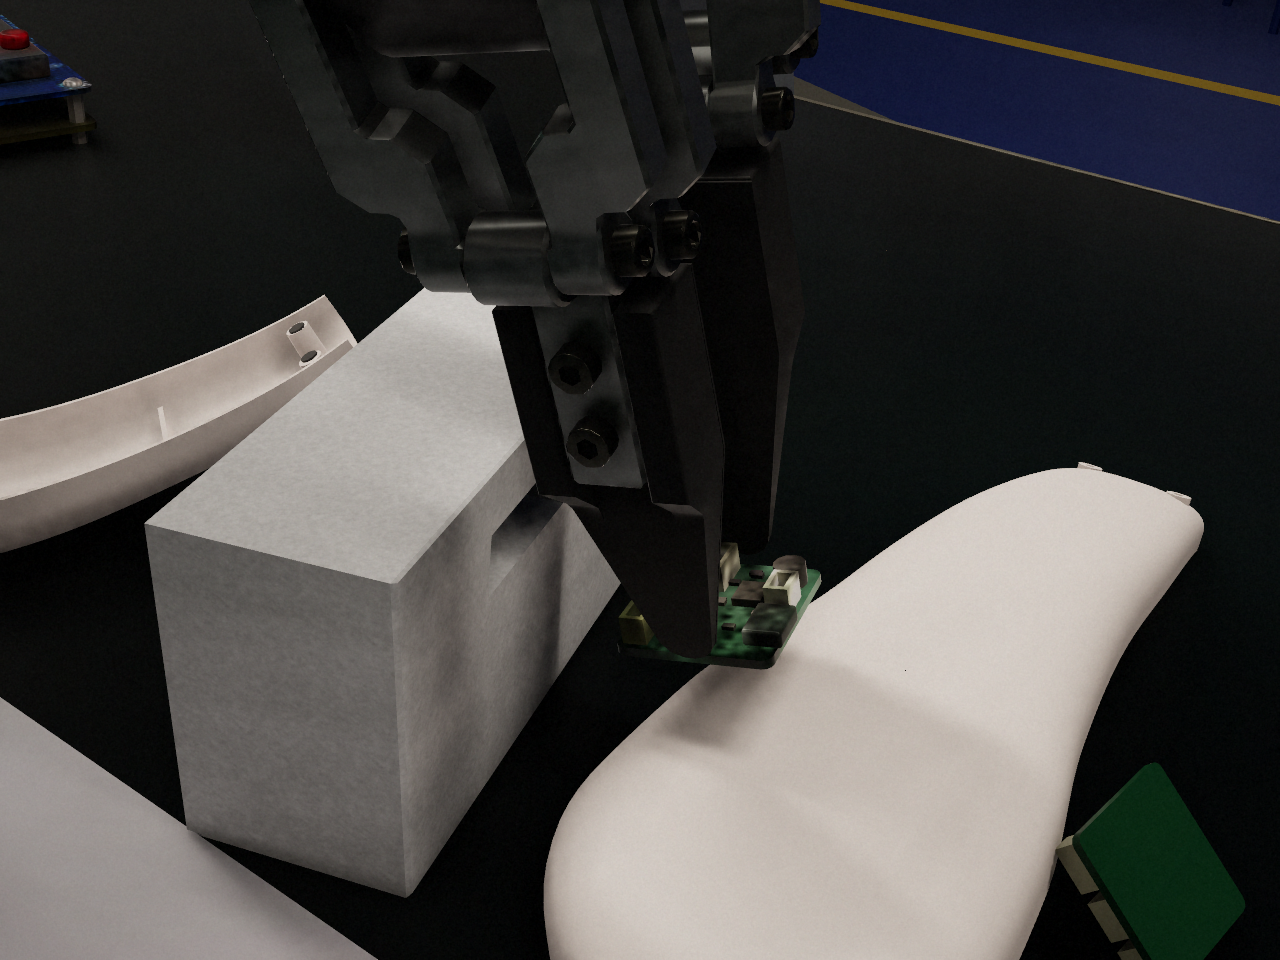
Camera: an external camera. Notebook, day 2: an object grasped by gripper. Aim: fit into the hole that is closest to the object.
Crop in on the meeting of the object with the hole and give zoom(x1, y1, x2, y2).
zoom(320, 310, 890, 880)
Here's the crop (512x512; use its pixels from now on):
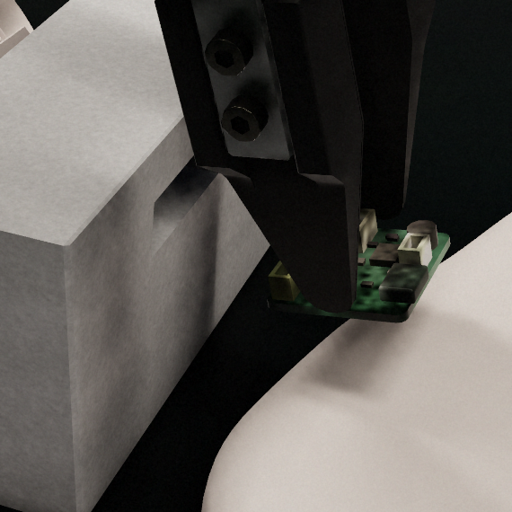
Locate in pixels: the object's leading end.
(292, 254)
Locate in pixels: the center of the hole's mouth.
(186, 188)
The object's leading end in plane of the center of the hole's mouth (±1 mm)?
No
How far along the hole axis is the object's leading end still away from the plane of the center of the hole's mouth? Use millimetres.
21 mm
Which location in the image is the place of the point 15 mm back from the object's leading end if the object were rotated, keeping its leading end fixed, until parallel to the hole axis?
(381, 275)
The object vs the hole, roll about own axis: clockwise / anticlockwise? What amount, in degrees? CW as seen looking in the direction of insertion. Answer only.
0°
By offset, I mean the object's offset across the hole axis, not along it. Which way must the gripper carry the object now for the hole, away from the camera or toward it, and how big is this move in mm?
Away from the camera, 4 mm.
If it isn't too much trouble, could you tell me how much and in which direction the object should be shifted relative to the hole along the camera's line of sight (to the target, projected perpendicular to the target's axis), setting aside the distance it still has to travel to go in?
4 mm away from the camera
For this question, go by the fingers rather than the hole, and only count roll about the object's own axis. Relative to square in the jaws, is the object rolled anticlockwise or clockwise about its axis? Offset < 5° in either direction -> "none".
Clockwise
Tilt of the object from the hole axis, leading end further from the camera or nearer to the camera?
Further
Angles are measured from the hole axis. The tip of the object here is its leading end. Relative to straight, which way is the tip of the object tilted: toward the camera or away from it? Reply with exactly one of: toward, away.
away
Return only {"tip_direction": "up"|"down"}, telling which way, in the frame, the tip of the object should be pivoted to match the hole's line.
{"tip_direction": "up"}
